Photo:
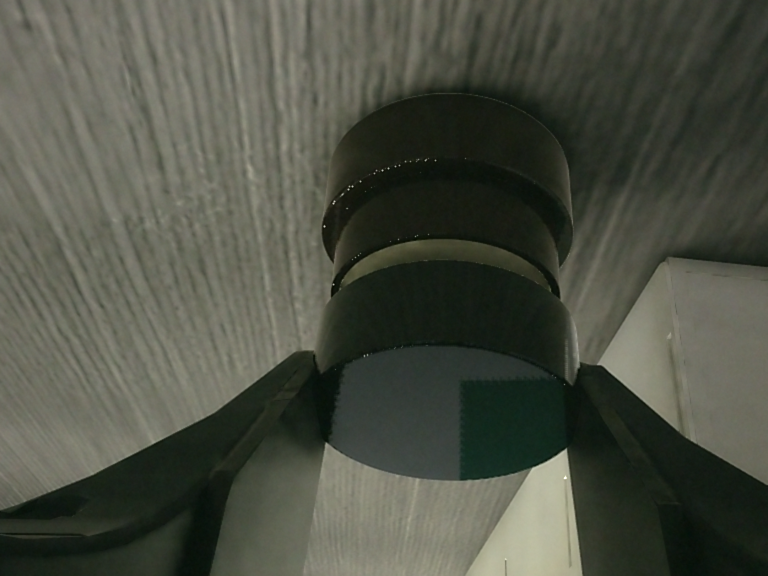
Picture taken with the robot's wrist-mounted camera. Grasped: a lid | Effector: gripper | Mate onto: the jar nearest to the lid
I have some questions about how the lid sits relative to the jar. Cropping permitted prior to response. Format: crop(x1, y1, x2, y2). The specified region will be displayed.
crop(240, 50, 680, 490)
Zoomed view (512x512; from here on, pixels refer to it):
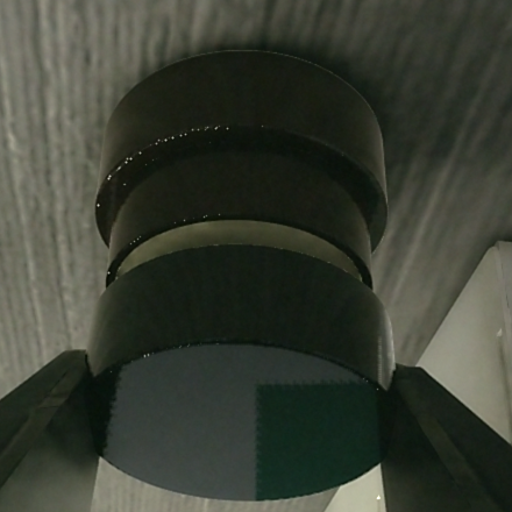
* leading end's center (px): (239, 339)
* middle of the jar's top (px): (237, 295)
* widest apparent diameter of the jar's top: 270 px
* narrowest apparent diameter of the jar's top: 147 px
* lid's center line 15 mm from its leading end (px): (236, 427)
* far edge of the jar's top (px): (236, 361)
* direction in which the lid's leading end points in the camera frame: [0.07, -0.78, 0.62]
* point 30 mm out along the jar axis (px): (233, 485)
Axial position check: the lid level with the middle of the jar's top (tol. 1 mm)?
no
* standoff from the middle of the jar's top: 5.3 mm
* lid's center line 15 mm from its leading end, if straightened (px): (237, 431)
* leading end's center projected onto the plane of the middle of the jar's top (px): (239, 310)
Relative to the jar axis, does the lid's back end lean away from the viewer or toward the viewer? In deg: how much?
toward, 4.1°
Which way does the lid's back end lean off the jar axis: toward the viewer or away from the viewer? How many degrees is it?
toward, 4.1°
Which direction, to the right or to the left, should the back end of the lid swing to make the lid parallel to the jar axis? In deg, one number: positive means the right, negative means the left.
0.3
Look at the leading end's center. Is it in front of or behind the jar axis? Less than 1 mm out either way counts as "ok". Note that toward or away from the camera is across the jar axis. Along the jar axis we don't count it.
behind
